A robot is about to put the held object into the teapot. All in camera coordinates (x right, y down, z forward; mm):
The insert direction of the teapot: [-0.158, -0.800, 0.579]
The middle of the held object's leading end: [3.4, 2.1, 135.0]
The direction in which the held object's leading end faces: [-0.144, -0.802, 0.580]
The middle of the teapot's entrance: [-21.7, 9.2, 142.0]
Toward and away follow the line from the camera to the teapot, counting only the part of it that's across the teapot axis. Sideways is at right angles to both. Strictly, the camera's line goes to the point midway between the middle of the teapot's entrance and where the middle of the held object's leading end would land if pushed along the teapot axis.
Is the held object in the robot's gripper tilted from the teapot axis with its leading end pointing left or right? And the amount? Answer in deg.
Right, 1°
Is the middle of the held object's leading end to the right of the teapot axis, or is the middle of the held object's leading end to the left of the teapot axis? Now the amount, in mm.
Right, 25.3 mm
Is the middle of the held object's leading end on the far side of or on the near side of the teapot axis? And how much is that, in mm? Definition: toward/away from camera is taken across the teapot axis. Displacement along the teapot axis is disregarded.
Near side, 9.2 mm
